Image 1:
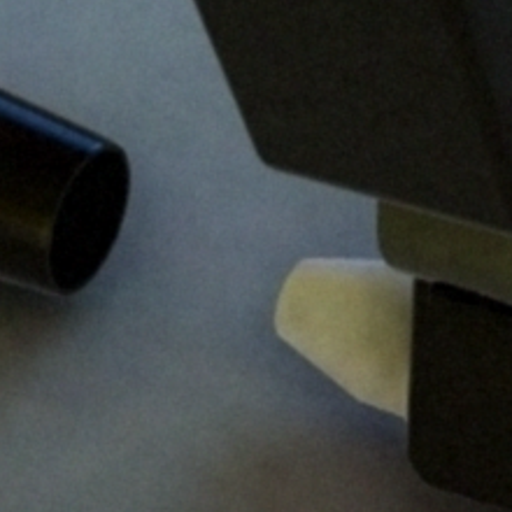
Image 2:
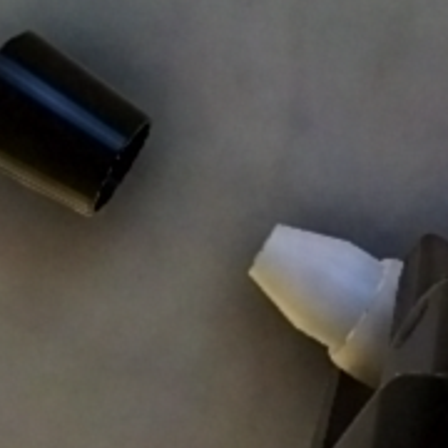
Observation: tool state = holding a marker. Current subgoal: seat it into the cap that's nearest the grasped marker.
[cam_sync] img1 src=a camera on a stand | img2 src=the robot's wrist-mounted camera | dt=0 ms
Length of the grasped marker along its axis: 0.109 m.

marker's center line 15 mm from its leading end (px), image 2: (350, 301)
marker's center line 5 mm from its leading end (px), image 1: (340, 314)
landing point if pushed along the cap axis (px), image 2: (124, 163)
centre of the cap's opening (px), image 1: (88, 219)
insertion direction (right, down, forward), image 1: [-0.86, -0.31, 0.41]
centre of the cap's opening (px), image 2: (122, 167)

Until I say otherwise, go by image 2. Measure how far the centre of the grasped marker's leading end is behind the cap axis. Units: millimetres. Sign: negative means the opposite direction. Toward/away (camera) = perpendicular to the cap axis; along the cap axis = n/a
0
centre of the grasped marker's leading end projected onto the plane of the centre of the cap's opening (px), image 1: (91, 220)
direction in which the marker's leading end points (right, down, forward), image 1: [-0.86, -0.31, 0.41]
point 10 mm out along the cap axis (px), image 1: (174, 252)
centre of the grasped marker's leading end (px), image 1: (295, 297)
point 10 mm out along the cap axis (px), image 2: (180, 203)
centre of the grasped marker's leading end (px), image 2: (262, 248)

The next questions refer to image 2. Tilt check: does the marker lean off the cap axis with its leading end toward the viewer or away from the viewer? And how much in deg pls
0°
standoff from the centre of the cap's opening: 23 mm
